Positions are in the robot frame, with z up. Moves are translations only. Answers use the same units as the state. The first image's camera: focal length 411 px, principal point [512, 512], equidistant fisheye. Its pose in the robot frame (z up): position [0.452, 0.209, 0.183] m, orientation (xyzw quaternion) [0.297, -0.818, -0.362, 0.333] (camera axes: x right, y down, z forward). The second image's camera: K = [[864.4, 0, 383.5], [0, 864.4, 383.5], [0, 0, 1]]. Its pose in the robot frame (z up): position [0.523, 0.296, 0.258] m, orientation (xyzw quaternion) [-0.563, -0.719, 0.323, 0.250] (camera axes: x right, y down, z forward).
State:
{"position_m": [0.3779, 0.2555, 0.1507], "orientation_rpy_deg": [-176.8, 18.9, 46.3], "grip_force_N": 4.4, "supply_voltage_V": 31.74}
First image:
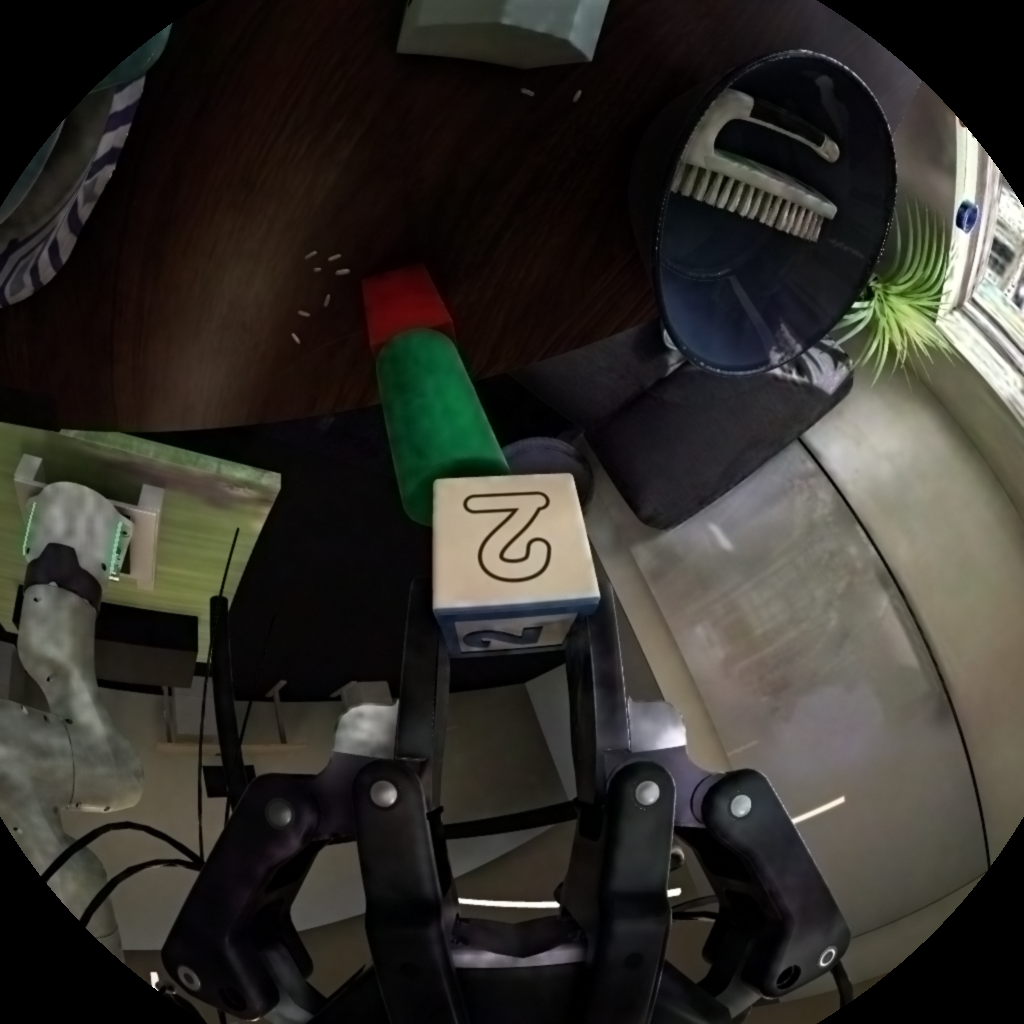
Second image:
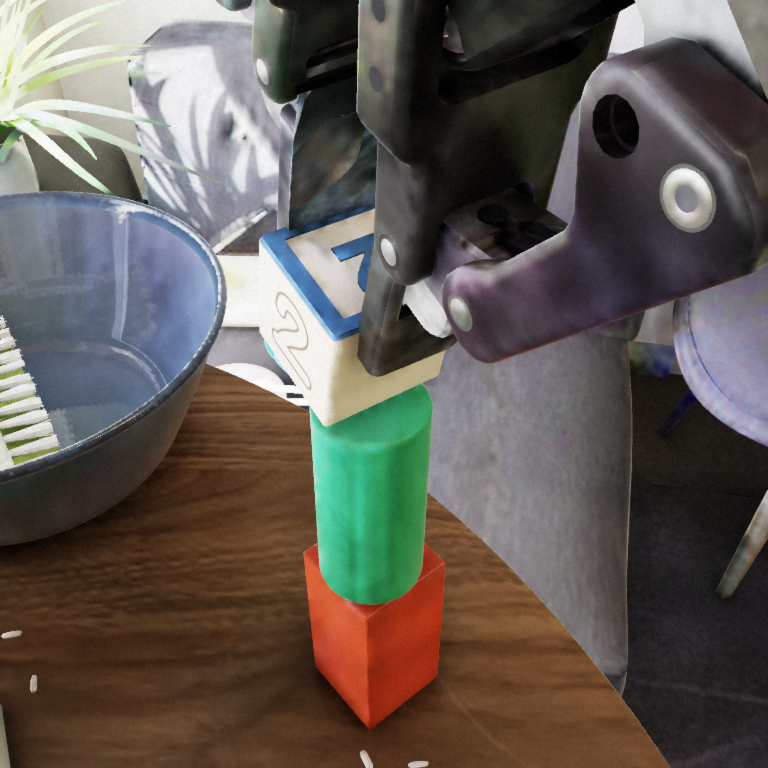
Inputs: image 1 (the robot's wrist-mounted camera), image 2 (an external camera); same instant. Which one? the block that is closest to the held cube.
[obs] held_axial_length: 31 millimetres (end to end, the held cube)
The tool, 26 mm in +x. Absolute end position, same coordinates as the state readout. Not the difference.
[0.4039, 0.2555, 0.1507]
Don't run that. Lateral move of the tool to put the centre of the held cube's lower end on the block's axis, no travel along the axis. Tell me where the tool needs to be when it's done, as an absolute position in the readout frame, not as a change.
[0.3832, 0.2621, 0.1507]
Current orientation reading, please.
[-176.8, 18.9, 46.3]
